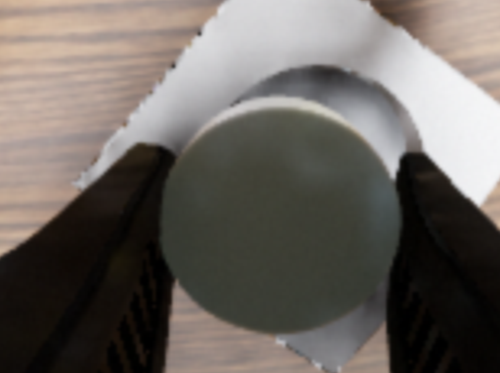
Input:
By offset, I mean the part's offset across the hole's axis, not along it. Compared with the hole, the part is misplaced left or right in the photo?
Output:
Left
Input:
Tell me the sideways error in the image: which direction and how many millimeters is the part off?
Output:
Left, 6.6 mm
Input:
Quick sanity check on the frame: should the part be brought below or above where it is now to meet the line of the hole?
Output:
Above
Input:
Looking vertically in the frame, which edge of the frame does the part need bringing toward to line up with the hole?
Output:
The top edge
